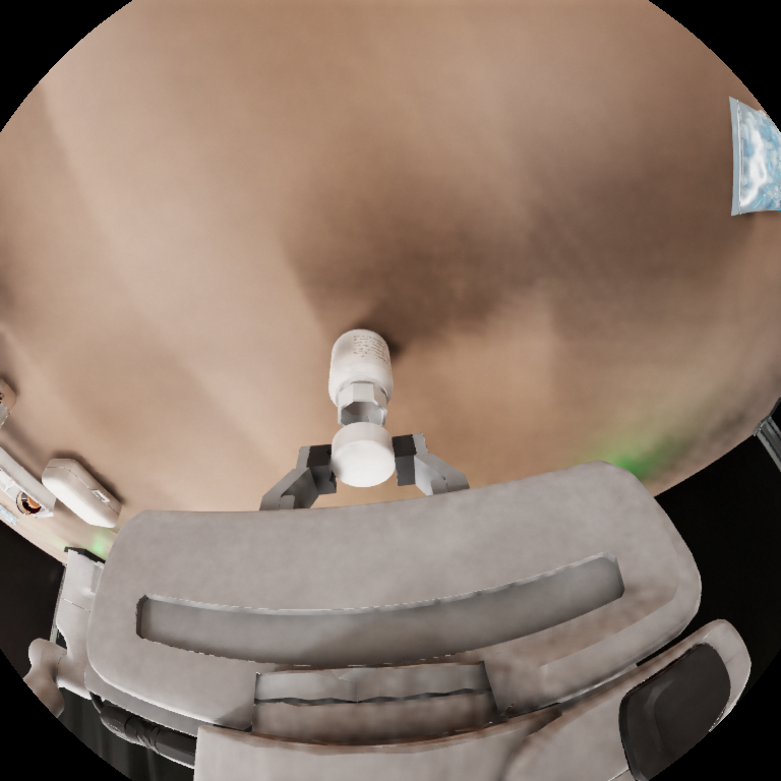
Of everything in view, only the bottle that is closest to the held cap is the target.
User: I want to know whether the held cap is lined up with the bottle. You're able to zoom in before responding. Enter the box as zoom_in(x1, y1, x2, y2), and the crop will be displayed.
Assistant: zoom_in(310, 380, 450, 520)
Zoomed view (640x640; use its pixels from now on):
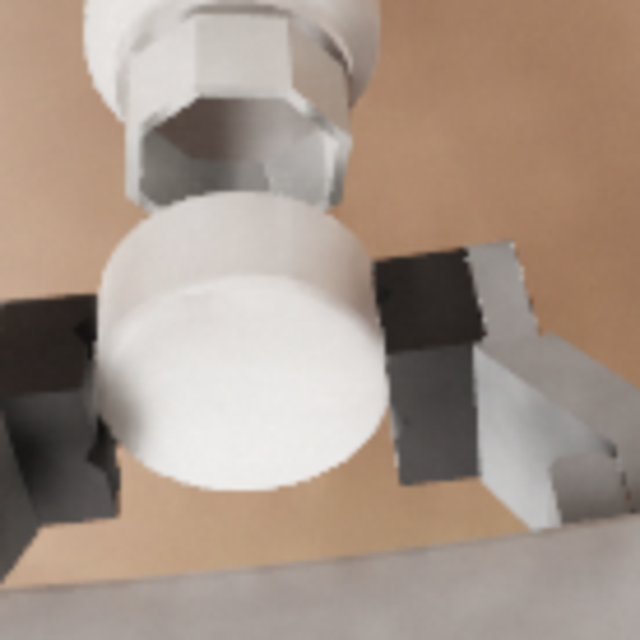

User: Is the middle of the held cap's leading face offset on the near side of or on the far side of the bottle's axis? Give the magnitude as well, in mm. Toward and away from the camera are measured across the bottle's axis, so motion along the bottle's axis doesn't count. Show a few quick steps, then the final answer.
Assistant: Leading end at [239, 301], bottle at [237, 168]
Gap along the axis ≈ 6.5 mm
Pushed straight on, it lands at [238, 253]
Its miss has a component of 85.3 px to the far side
Scale that way ≈ 6.4 px/mm
Offset = 85.3 / 6.4 = 13.3 mm
So: 13.3 mm to the far side

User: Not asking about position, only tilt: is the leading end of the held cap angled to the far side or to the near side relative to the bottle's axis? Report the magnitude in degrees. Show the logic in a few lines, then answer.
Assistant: If it were straight, the held cap would be seen about 51° from end-on
It's seen about 42° from end-on
Its tail end leans 51 - 42 = 9° to the near side, so its leading end points to the far side
So: 9 deg to the far side

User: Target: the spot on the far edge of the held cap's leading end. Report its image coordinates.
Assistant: [243, 399]

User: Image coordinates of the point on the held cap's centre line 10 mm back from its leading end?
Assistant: [242, 367]

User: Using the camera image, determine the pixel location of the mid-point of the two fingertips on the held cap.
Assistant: [241, 317]

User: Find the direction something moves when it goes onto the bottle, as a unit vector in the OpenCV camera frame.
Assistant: [-0.08, -0.66, 0.74]

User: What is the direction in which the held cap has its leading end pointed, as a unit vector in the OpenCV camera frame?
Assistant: [-0.09, -0.53, 0.84]

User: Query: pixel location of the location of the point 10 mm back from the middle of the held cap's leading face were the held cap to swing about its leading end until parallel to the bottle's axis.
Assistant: [242, 378]
